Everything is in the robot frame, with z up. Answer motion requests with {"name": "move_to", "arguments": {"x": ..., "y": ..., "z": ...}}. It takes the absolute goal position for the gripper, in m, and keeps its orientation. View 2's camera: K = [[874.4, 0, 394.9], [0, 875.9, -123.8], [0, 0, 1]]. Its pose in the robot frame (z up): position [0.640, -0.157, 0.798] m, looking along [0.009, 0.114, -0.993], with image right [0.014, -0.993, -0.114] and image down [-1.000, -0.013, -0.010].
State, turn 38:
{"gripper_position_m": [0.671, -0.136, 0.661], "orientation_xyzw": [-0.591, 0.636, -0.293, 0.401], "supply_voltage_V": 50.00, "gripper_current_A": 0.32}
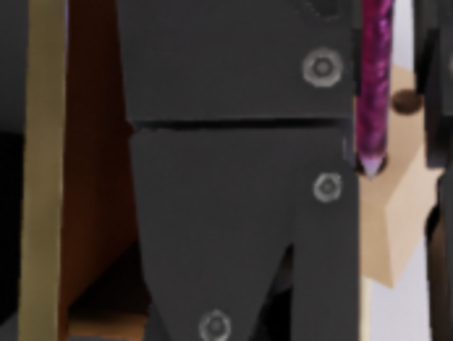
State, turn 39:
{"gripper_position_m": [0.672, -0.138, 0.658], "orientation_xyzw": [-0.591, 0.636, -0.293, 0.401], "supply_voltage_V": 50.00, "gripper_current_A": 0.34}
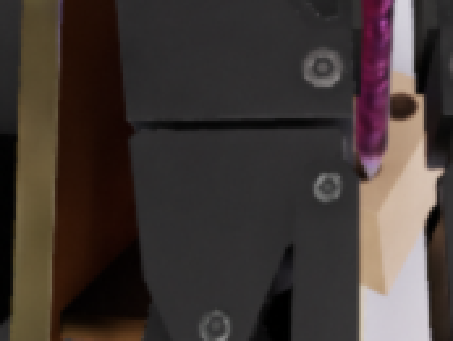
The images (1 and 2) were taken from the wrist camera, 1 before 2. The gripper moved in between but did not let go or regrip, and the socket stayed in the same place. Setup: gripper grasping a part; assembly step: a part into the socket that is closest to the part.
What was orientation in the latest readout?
[-0.591, 0.636, -0.293, 0.401]
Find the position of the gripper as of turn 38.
[0.671, -0.136, 0.661]
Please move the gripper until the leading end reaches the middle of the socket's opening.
{"name": "move_to", "arguments": {"x": 0.674, "y": -0.135, "z": 0.653}}
